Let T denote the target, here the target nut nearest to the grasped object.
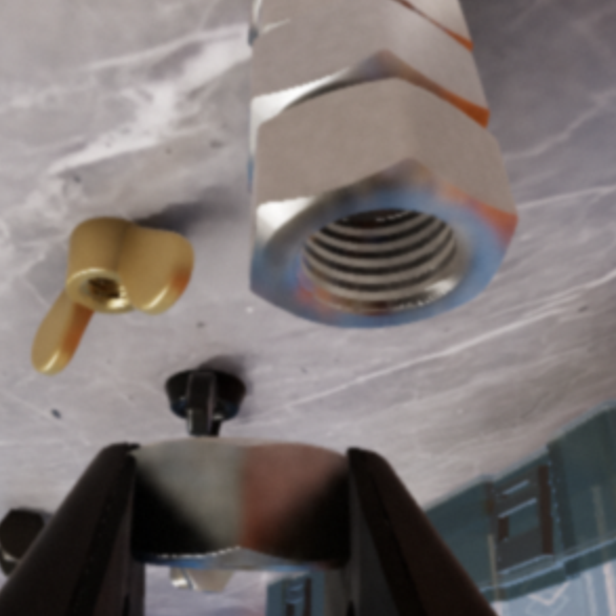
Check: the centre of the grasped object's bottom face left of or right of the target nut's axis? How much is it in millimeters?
left, 13.9 mm
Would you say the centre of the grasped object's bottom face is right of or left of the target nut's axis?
left
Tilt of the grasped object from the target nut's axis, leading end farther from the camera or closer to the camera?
closer
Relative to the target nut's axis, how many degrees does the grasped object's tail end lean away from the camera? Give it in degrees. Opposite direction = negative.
10
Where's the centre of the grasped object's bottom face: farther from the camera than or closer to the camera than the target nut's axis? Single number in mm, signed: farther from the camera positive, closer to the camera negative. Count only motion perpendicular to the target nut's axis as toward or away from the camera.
19.6
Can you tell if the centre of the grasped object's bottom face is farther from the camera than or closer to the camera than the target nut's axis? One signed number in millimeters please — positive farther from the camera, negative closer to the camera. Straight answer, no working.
19.6
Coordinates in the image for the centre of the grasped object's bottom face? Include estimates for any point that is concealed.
(242, 458)
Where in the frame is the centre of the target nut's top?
(379, 268)
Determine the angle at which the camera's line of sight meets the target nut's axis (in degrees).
55 degrees
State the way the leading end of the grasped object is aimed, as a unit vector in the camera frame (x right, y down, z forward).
[0.02, -0.88, 0.47]
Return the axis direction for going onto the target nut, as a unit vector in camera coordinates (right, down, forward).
[0.00, -0.79, 0.61]
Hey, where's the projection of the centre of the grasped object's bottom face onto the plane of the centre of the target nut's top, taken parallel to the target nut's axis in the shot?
(244, 371)
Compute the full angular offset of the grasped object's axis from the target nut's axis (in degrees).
10 degrees
